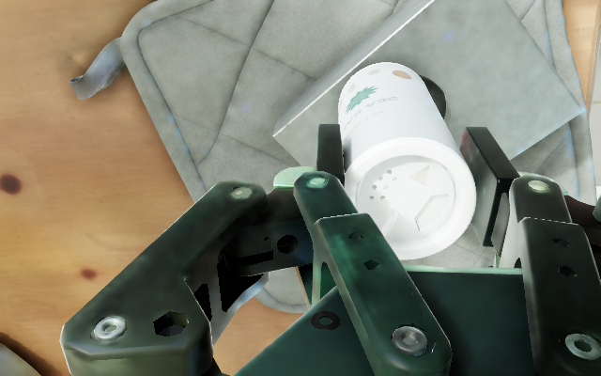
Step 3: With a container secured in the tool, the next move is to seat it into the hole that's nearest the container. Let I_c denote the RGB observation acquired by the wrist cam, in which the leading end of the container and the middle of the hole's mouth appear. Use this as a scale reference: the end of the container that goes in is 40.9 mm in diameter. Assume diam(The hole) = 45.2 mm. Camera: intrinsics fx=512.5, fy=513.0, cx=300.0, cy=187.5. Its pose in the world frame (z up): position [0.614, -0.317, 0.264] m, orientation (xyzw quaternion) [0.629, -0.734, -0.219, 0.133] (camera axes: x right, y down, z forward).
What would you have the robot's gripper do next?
Move the container 7 mm right and 10 mm away from the camera. Then push it straight in.
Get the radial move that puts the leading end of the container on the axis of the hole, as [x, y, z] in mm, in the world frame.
[-9.1, -7.5, 0.0]
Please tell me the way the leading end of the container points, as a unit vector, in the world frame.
[-0.02, 0.02, -1.00]
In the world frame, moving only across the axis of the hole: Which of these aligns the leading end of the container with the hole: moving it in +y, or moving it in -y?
-y
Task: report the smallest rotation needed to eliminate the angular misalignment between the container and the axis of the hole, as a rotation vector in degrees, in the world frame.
[-1, -1, 0]
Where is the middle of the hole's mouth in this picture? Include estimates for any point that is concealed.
(401, 120)
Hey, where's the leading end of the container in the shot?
(383, 106)
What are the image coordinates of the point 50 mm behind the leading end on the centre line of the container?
(393, 152)
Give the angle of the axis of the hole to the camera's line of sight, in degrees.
23°
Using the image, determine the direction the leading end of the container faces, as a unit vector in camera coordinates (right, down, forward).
[0.07, -0.47, 0.88]
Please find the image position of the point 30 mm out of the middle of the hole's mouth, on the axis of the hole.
(407, 147)
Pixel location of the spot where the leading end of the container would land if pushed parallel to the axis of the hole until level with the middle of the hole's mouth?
(383, 104)
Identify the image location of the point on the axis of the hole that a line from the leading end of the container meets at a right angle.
(401, 123)
